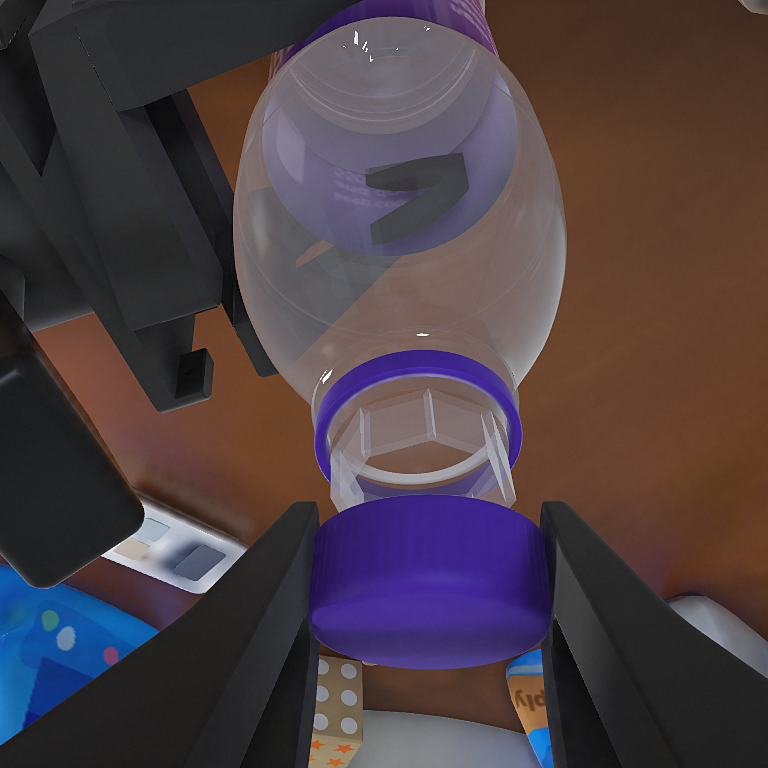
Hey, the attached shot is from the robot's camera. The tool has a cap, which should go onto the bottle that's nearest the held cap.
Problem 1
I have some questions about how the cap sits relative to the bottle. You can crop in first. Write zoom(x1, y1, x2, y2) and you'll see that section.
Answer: zoom(270, 350, 650, 730)
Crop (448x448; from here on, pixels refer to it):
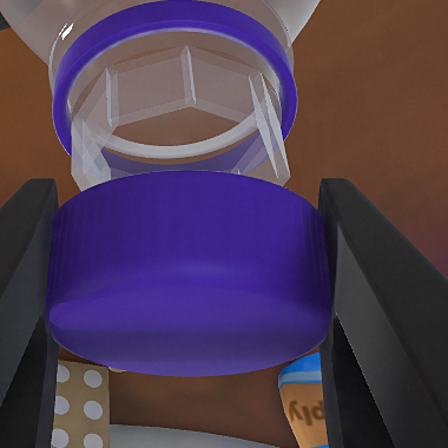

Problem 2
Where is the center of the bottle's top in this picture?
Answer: (181, 176)

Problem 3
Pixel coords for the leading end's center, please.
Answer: (186, 232)

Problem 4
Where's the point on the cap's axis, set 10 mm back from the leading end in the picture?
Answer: (187, 322)

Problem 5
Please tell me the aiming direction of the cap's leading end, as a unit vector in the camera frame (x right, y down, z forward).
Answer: [0.02, -0.82, 0.57]

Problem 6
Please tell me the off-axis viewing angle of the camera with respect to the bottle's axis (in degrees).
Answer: 48.8

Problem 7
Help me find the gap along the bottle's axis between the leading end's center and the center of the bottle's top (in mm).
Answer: 6

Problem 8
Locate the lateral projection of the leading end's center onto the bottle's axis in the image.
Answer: (185, 220)

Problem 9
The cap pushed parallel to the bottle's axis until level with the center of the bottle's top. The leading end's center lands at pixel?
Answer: (182, 188)

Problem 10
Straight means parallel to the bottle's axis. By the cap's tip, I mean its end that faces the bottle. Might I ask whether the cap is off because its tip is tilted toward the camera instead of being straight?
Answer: Yes

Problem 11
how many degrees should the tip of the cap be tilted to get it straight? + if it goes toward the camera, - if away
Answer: -13.5°

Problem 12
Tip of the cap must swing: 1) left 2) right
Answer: 1

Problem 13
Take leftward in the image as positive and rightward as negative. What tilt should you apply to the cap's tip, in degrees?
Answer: 4.4°

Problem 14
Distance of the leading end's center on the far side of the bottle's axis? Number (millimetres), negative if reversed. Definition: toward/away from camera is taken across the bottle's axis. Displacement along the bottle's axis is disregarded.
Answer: 2
